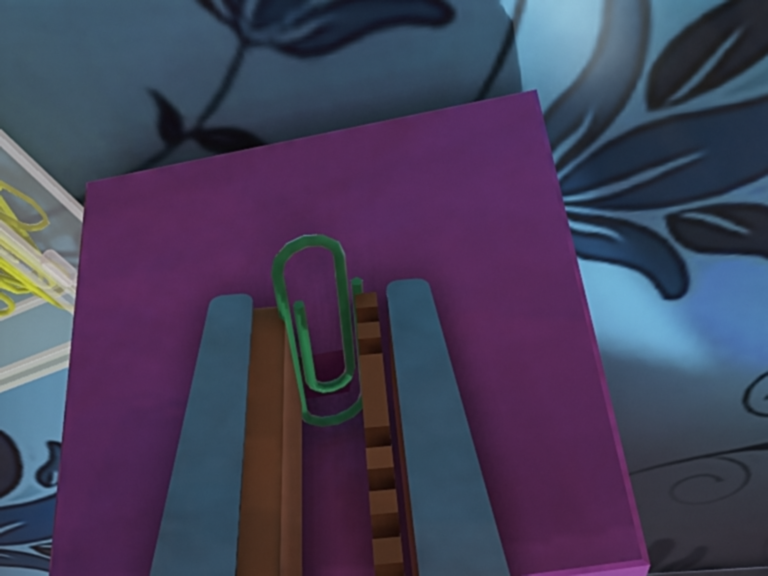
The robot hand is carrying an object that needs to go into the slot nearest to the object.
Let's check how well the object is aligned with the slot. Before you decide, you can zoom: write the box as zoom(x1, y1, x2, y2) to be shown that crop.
zoom(150, 130, 580, 560)
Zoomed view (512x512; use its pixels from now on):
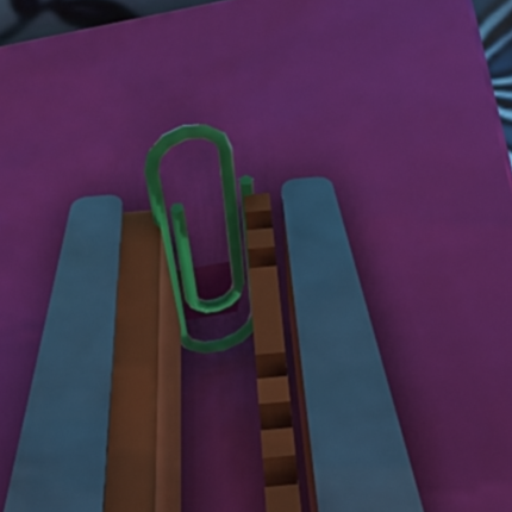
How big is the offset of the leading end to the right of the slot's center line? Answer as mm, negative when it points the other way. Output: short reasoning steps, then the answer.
Leading end at (222, 348), slot at (179, 295)
Gap along the axis ≈ 1.1 mm
Pushed straight in, it lands at (225, 352)
Its miss has a component of 48.5 px to the right
Scale that way ≈ 10.16 px/mm
Offset = 48.5 / 10.16 = 4.8 mm
Answer: 4.8
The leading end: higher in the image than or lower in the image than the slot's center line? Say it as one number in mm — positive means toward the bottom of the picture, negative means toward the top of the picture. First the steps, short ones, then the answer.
Leading end at (222, 348), slot at (179, 295)
Gap along the axis ≈ 1.1 mm
Pushed straight in, it lands at (225, 352)
Its miss has a component of 60.6 px toward the bottom of the picture
Scale that way ≈ 9.87 px/mm
Offset = 60.6 / 9.87 = 6.1 mm
Answer: 6.1
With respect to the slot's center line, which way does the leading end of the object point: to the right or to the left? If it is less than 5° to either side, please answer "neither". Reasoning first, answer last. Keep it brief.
Leading end at (222, 348)
20 mm back along its center line: (204, 209)
If it were straight, that would be at (157, 260)
The difference has a component of 41.2 px to the right
At about 12.58 px/mm, that's 41.2 / 12.58 = 3.3 mm
Its back end leans asin(3.3 / 20) = 9° that way, so its leading end points to the left
Answer: left
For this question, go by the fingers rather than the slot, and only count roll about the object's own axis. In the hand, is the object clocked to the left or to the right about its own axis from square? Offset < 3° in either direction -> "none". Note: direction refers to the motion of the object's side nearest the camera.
right
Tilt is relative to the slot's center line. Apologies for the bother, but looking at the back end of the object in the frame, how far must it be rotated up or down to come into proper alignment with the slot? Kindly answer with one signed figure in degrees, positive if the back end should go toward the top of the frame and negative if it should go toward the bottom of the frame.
-13°
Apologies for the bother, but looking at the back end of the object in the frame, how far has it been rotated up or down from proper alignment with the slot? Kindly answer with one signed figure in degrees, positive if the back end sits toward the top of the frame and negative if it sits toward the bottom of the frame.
+13°
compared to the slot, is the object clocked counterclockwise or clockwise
counterclockwise
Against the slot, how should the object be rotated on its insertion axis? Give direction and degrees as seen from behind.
Clockwise 15°
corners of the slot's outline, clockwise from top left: (118, 280), (239, 259), (243, 310), (119, 331)
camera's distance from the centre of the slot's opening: 10.0 cm
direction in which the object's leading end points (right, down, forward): [0.03, 0.66, 0.75]
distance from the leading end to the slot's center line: 7.8 mm
